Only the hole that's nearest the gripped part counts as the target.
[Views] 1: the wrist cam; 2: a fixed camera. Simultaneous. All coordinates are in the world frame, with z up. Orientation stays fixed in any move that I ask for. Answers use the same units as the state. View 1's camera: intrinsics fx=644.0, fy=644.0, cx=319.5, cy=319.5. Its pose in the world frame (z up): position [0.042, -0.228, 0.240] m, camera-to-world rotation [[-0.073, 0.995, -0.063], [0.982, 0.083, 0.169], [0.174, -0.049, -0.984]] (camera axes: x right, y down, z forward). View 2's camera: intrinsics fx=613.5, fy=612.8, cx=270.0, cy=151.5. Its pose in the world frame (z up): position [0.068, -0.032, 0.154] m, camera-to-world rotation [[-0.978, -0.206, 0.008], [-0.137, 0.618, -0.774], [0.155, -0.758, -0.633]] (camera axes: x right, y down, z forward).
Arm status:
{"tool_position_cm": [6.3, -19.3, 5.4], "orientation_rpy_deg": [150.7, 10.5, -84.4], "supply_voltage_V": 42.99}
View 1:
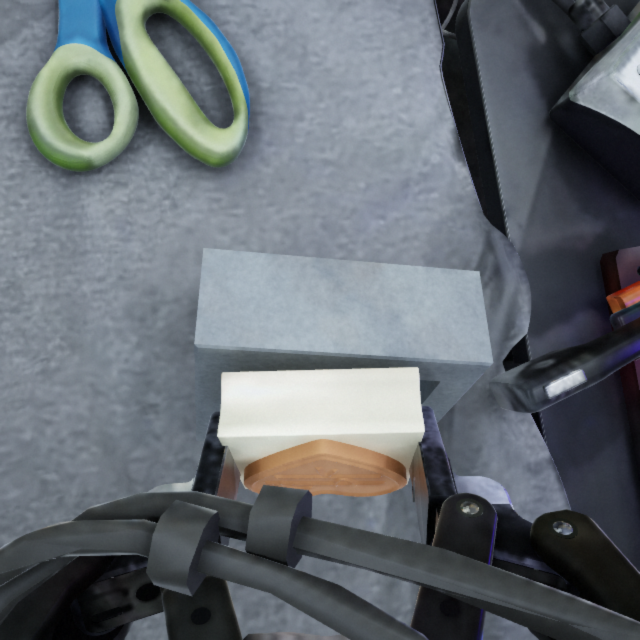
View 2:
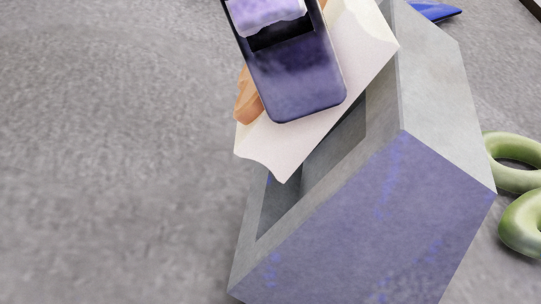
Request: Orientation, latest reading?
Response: [150.7, 10.5, -84.4]

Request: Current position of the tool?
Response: [6.3, -19.3, 5.4]

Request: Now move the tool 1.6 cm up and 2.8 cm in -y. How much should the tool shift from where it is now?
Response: [0.0, -2.8, 1.6]
